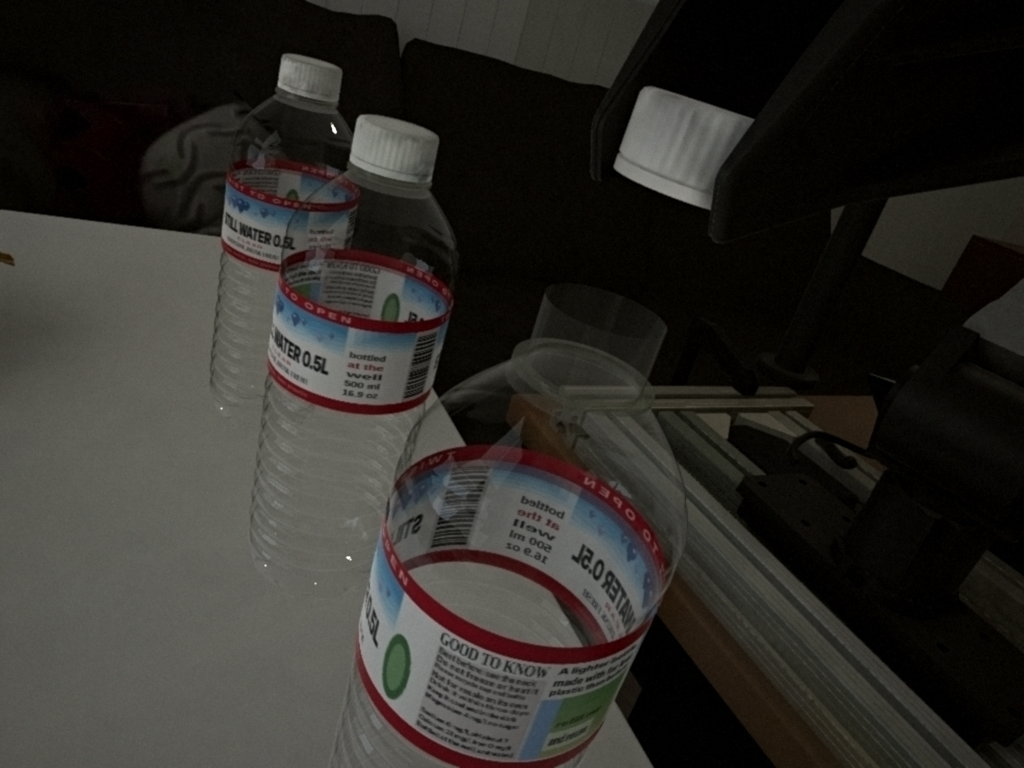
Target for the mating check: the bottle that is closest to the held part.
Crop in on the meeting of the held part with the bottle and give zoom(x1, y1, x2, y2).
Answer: zoom(370, 50, 850, 530)
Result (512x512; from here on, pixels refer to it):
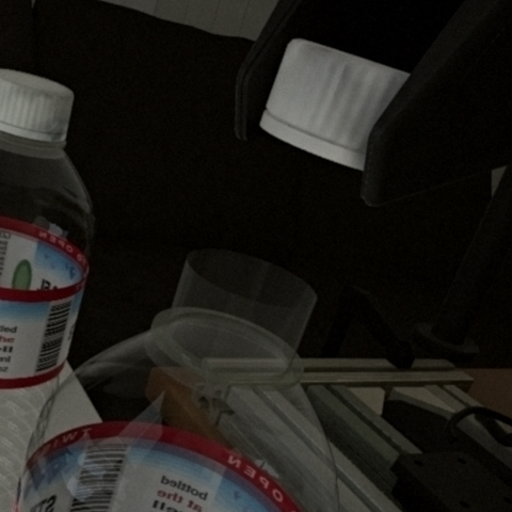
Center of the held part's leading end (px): [339, 150]
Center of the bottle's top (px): [229, 342]
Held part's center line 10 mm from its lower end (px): [362, 91]
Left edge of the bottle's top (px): [154, 315]
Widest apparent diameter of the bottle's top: 159 px
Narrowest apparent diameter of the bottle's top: 62 px
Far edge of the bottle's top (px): [240, 316]
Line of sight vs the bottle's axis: 67°
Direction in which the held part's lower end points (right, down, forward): [-0.28, 0.86, 0.43]
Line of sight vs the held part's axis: 83°
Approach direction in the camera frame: [-0.27, 0.86, 0.43]
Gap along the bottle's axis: 38.3 mm
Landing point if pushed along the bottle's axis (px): [265, 345]
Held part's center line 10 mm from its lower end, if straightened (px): [361, 90]

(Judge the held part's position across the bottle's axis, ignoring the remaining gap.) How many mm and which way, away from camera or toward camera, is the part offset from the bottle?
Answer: 4.4 mm away from the camera.

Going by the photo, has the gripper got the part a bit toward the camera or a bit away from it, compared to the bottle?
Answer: A bit away from the camera, 4.4 mm.

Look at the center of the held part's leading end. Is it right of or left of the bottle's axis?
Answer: Right

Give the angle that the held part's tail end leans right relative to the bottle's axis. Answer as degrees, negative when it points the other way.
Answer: 1

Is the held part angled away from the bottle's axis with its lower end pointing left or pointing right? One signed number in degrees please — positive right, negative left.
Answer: -1
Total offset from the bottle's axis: 7.9 mm
